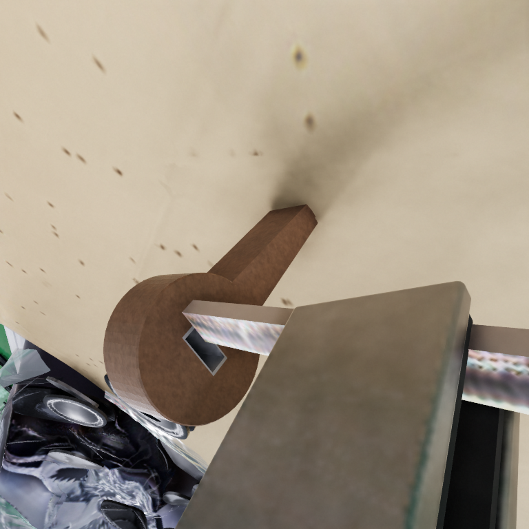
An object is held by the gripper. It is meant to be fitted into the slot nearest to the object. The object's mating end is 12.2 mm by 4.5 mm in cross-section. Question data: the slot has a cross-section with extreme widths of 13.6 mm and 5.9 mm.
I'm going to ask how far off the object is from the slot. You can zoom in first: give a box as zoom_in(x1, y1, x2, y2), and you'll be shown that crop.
zoom_in(140, 240, 320, 420)
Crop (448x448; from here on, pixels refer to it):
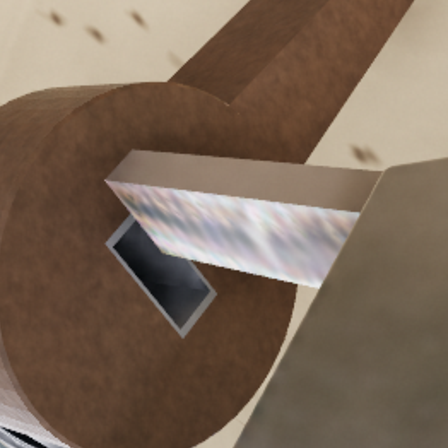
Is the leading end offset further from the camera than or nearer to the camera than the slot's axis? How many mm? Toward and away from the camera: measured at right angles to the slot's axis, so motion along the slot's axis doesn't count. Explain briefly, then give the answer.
Leading end at (143, 201), slot at (163, 269)
Gap along the axis ≈ 2.5 mm
Pushed straight in, it lands at (130, 200)
Its miss has a component of 40.2 px nearer to the camera
Scale that way ≈ 7.29 px/mm
Offset = 40.2 / 7.29 = 5.5 mm
Answer: Nearer, 5.5 mm
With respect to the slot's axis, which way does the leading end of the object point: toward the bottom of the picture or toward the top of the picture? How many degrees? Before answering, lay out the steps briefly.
Leading end at (143, 201)
20 mm back along its center line: (252, 220)
If it were straight, that would be at (263, 209)
The difference has a component of 12.3 px toward the bottom of the picture
At about 10.36 px/mm, that's 12.3 / 10.36 = 1.2 mm
Its tail end leans asin(1.2 / 20) = 3° that way, so its leading end points toward the top of the picture
Answer: Up, 3°
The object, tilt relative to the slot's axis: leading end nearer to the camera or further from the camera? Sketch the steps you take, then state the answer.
If it were straight, the object would be seen about 36° from end-on
It's seen about 32° from end-on
Its tail end leans 36 - 32 = 4° nearer to the camera, so its leading end points further from the camera
Answer: Further
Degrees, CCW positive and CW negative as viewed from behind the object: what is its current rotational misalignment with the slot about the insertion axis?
2°
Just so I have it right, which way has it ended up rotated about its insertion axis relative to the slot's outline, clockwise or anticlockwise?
Anticlockwise
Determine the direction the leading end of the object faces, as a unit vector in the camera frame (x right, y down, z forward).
[-0.63, 0.00, 0.78]
